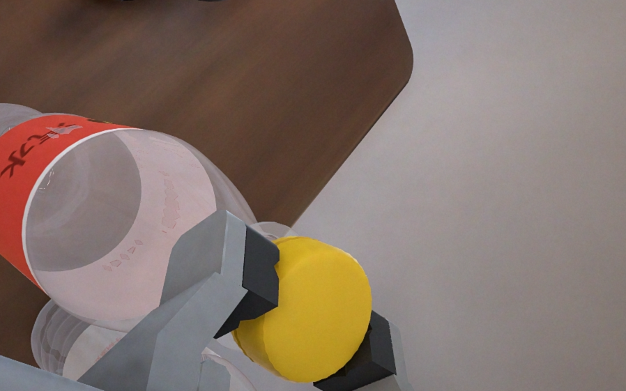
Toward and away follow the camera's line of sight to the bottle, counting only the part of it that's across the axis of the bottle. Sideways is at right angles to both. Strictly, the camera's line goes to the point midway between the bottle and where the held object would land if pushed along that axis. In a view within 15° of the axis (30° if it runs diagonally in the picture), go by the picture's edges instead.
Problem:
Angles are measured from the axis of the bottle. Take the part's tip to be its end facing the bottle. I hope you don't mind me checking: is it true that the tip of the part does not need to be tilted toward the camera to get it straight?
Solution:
No
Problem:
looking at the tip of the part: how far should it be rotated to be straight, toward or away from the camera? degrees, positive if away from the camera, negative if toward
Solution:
-9.6°
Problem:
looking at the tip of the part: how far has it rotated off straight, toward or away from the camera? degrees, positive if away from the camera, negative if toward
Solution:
+9.6°
